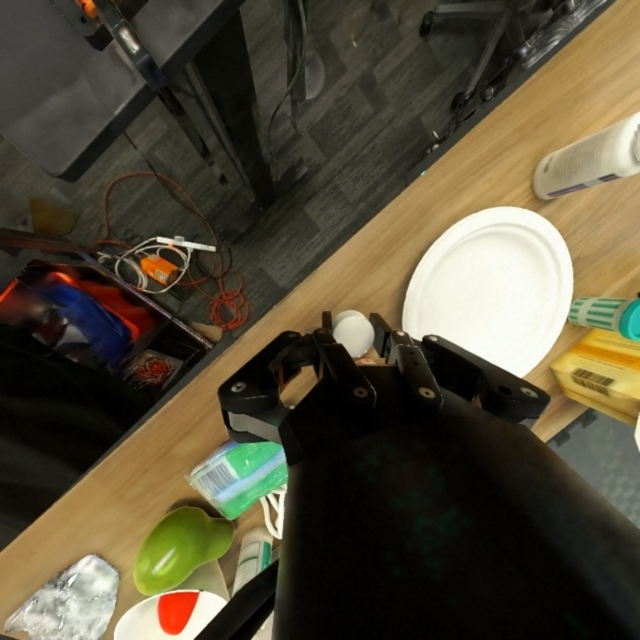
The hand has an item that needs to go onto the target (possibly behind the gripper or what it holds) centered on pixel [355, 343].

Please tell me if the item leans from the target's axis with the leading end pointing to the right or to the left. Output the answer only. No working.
right

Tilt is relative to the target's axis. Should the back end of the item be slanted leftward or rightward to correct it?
It should be slanted rightward.

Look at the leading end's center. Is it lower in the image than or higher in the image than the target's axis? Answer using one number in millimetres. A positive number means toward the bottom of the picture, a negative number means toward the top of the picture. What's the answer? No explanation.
-17.1

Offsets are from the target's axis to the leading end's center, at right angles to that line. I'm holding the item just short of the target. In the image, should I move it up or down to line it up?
down

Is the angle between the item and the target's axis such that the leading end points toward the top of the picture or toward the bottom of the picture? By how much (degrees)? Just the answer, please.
up, 3°

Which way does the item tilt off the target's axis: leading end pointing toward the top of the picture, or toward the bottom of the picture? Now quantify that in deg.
up, 3°
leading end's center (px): (349, 328)
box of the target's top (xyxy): [339, 327, 370, 358]
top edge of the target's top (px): (355, 327)
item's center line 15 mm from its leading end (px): (352, 334)
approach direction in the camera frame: [-0.14, -0.22, 0.96]
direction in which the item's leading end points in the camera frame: [-0.02, -0.28, 0.96]
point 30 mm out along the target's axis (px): (367, 356)
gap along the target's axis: 9.7 mm
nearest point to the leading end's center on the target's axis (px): (358, 347)
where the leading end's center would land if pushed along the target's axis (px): (346, 325)
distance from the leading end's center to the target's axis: 19.2 mm
